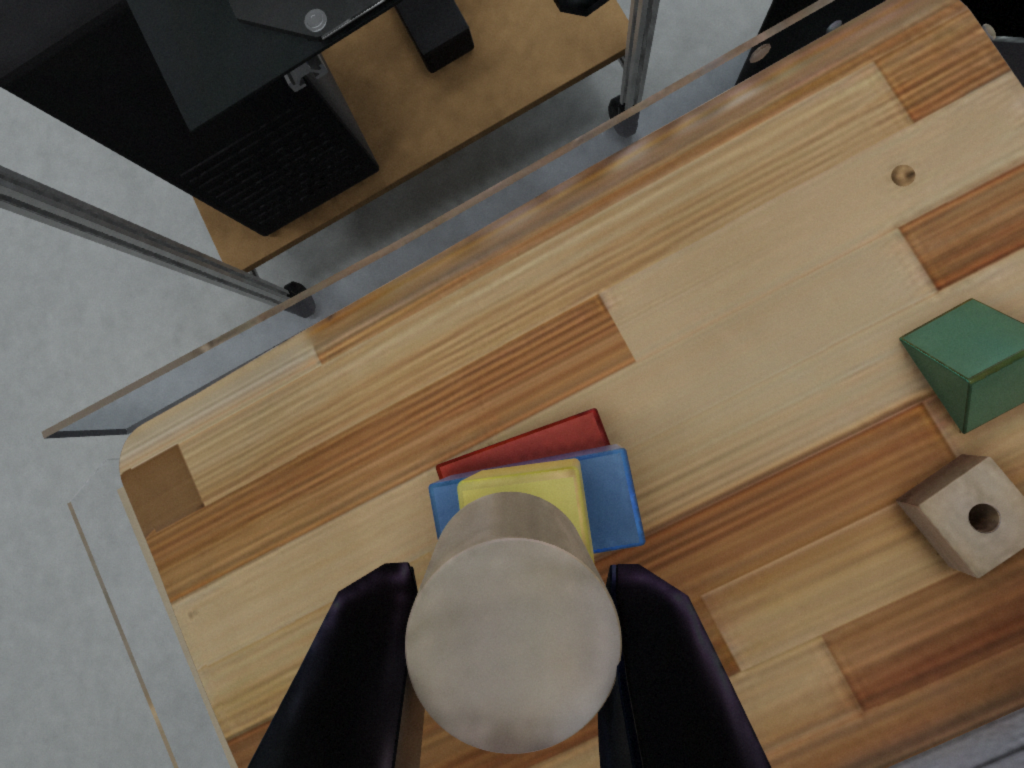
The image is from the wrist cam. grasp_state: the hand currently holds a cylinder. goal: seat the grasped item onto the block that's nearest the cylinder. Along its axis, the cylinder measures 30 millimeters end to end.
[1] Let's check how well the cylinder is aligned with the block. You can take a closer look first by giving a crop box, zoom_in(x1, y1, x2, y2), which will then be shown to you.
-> zoom_in(330, 438, 660, 768)
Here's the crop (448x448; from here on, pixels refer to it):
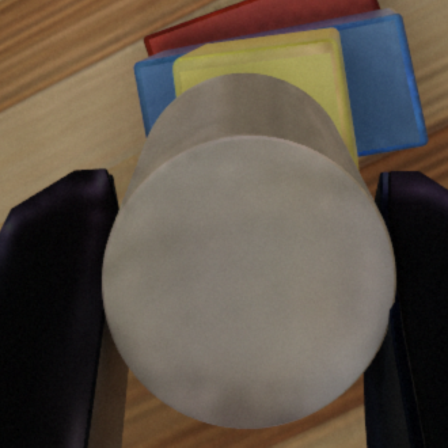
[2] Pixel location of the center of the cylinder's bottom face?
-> (244, 175)
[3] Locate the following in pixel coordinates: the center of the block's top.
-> (263, 132)
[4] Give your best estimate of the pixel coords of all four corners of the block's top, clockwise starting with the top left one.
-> (169, 61), (337, 39), (362, 206), (190, 224)
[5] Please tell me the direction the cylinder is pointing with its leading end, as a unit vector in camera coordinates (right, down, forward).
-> [-0.02, -0.01, 1.00]
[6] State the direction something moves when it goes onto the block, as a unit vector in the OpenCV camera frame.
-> [0.13, 0.06, 0.99]
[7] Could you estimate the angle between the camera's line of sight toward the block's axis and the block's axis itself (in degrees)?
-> 13.4°
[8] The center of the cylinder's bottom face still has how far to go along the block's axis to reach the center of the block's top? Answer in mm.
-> Hard to tell when looking along the axis: roughly 23 to 37 mm. A side view would settle it.
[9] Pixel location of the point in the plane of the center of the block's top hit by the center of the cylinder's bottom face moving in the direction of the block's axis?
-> (266, 130)
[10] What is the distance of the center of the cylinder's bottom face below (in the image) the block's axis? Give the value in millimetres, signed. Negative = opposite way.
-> -0.4
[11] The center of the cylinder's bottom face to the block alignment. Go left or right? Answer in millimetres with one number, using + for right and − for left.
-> -0.6
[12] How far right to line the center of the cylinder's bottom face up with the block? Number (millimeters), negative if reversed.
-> -0.6
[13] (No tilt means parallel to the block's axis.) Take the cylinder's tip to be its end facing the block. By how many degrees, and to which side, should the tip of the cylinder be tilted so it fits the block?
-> 8.7° to the right
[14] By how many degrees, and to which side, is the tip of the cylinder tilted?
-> 8.7° to the left
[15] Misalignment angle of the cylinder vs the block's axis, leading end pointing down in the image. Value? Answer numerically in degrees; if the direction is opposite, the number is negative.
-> -4.0
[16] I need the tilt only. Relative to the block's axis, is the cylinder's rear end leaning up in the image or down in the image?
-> down
